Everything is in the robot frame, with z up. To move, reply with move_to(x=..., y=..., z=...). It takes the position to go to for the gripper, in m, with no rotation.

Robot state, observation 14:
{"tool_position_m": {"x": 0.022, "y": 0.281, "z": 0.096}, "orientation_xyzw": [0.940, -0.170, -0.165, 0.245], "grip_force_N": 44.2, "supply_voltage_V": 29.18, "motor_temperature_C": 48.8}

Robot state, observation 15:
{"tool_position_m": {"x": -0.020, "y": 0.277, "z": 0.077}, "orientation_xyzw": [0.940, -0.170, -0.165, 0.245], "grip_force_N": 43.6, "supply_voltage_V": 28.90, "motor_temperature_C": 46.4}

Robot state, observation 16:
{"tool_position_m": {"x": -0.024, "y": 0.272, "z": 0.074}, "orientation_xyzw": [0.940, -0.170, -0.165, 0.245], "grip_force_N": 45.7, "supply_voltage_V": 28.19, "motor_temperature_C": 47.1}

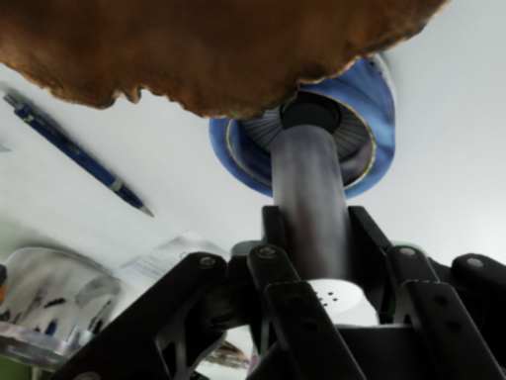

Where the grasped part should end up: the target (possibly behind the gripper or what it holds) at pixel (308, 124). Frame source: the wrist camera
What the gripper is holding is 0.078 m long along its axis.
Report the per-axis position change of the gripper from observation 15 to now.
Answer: {"x": -0.004, "y": -0.005, "z": -0.003}
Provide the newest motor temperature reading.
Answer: 47.1 C
